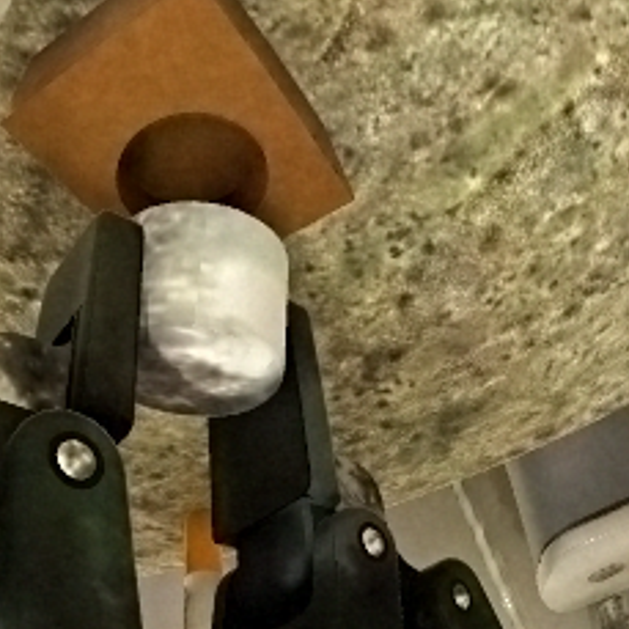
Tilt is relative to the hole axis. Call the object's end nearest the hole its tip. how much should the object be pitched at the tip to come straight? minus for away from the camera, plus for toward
-12°
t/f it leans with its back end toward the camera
false
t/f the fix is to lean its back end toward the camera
true
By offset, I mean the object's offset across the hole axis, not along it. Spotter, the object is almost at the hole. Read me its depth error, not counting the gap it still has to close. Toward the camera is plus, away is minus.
+4 mm
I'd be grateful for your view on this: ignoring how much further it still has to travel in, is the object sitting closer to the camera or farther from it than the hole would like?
closer
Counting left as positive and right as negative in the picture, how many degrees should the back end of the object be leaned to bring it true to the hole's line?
-9°
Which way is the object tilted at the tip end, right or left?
Right
